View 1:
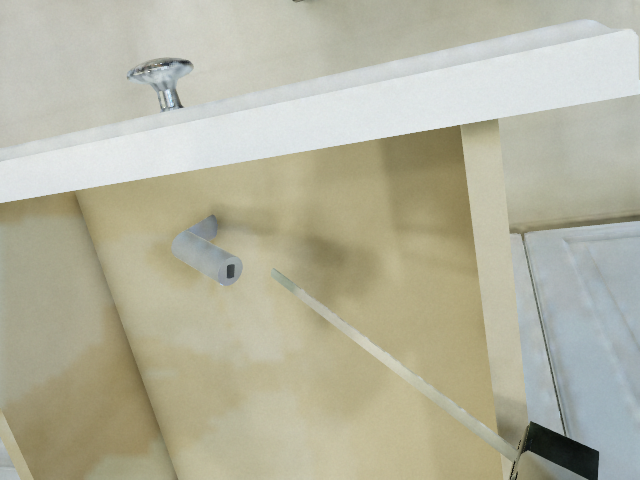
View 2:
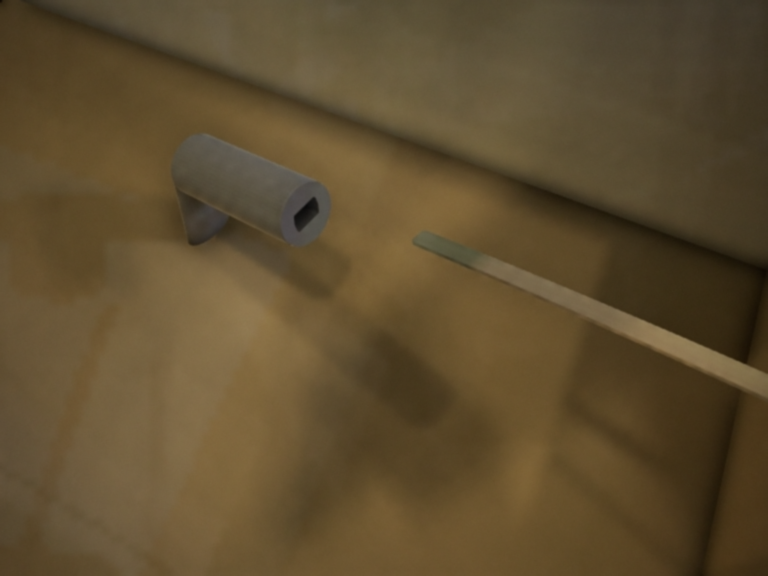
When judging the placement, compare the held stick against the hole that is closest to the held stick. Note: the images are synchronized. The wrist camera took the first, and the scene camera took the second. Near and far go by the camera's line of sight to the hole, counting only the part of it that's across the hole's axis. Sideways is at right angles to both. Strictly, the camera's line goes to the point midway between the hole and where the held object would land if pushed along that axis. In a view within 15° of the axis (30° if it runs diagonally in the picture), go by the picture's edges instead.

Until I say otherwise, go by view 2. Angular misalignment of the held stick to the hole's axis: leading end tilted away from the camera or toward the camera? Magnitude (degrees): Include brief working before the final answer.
If it were straight, the held stick would be seen about 56° from end-on
It's seen about 48° from end-on
Its rear end leans 56 - 48 = 8° toward the camera, so its leading end points away from the camera
=> away, 8 degrees

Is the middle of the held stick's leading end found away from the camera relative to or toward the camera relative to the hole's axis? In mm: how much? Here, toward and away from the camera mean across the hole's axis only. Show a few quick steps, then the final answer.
View 2: leading end at (418, 236), hole at (306, 214)
View 1: leading end at (272, 271), hole at (230, 271)
Let g be the gap along the axis, d the offset away from view 2's camera, and s the offset downward in view 2
s ≈ -5.8 mm
In view 2 it looks 25.0 mm out along the axis: 0.75 g + 0.66 d + 0.01 s = 25.0
In view 1 it looks -9.6 mm across the axis (down is positive): -0.93 d + 0.36 s = -9.6
Solving: g = 26.3 mm, d = 8.1 mm
=> away, 8.1 mm

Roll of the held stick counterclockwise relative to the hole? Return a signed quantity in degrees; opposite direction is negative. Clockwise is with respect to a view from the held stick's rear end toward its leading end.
-5
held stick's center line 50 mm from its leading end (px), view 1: (342, 325)
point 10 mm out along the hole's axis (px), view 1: (243, 278)
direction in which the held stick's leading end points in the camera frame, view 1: [-0.66, -0.41, 0.63]
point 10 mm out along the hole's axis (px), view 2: (336, 228)
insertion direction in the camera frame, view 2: [-0.74, -0.36, 0.57]
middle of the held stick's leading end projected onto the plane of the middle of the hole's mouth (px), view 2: (336, 201)
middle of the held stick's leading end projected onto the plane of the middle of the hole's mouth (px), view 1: (237, 253)

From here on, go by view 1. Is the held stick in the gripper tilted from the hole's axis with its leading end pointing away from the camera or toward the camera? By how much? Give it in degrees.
away, 2 degrees

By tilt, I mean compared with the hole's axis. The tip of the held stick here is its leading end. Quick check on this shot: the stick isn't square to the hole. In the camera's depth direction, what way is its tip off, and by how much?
Away from the camera, 2°
